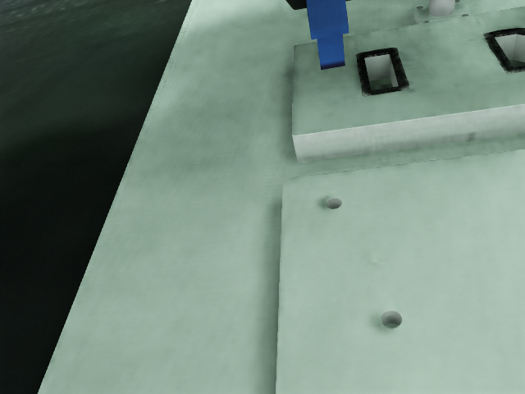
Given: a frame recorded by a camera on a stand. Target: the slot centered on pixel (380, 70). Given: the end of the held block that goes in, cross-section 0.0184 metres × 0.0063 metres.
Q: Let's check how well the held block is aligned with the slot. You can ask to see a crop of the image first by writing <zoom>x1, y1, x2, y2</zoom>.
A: <zoom>230, 0, 430, 200</zoom>
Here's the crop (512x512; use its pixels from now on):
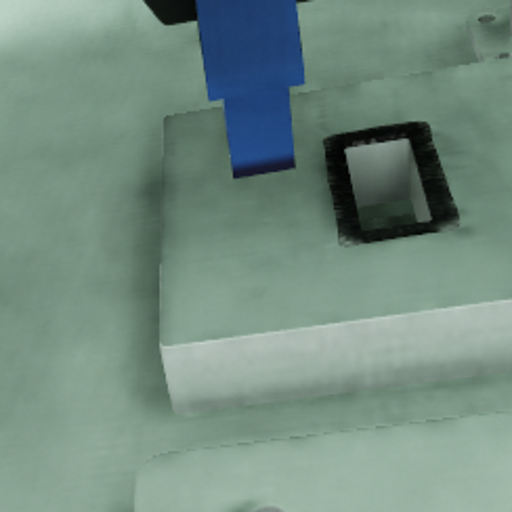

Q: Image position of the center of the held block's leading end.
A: x=254, y=123

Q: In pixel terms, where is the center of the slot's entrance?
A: x=386, y=179

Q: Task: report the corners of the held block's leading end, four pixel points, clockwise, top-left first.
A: x=217, y=82, x=274, y=72, x=295, y=168, x=233, y=179

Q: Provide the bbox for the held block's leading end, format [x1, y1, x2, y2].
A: [217, 72, 295, 179]

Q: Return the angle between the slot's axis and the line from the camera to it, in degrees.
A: 60 degrees

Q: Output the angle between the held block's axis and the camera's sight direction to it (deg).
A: 57 degrees

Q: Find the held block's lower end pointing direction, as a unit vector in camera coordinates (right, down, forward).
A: [0.19, 0.64, 0.74]

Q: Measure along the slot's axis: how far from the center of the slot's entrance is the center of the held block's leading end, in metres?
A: 0.0093 m

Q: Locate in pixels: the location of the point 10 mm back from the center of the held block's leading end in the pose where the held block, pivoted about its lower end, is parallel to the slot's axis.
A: x=243, y=32

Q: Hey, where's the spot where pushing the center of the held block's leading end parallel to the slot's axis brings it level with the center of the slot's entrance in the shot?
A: x=264, y=200

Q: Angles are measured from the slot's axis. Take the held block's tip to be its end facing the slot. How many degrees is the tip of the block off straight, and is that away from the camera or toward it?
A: 6°, away from the camera

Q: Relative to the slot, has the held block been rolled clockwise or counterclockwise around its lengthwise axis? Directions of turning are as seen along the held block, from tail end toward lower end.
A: Counterclockwise

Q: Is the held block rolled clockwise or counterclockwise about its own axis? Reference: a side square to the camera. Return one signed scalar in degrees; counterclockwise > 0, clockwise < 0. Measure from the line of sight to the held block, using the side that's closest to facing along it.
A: 3
